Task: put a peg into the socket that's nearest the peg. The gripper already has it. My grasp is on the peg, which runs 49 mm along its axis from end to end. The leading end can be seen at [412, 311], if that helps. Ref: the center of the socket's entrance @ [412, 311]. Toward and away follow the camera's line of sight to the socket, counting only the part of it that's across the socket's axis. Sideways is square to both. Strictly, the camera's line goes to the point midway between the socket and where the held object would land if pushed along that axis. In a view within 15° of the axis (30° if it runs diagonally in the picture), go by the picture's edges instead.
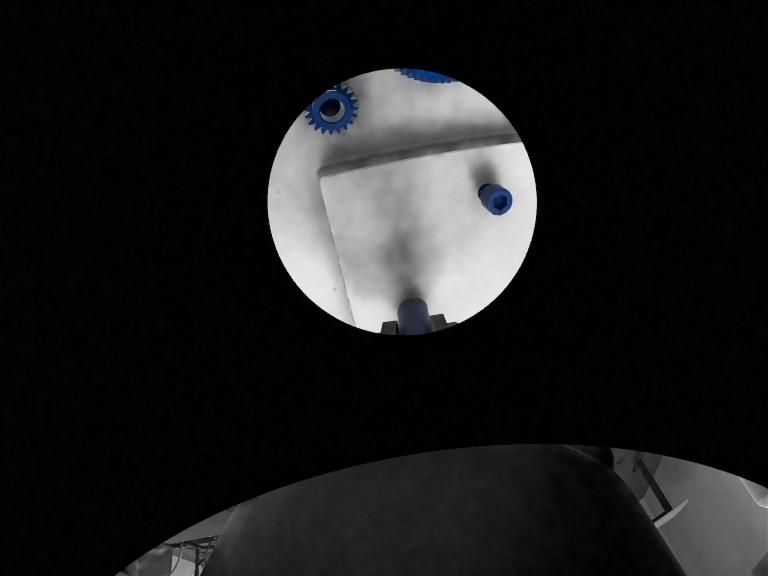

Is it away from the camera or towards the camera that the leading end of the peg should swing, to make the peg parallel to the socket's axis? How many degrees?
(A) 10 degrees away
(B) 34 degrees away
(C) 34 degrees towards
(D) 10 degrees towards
D
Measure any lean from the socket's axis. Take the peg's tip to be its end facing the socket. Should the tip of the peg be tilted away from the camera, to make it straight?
No
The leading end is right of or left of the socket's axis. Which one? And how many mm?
0 mm
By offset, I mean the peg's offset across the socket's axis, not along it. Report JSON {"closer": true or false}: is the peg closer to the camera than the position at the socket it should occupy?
{"closer": true}
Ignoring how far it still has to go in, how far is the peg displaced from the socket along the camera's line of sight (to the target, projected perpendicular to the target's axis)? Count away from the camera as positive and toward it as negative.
-2 mm
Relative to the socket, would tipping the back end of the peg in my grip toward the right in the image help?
Yes
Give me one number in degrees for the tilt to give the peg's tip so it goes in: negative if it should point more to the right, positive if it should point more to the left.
+8°
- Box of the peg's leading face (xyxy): [397, 297, 428, 324]
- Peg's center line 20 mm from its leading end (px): [415, 332]
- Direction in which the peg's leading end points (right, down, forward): [0.01, -0.45, 0.89]
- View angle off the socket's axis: 40 degrees
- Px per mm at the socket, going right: 1.9
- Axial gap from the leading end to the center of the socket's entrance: 3 mm
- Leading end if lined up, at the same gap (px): [413, 314]
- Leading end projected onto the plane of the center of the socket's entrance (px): [411, 308]
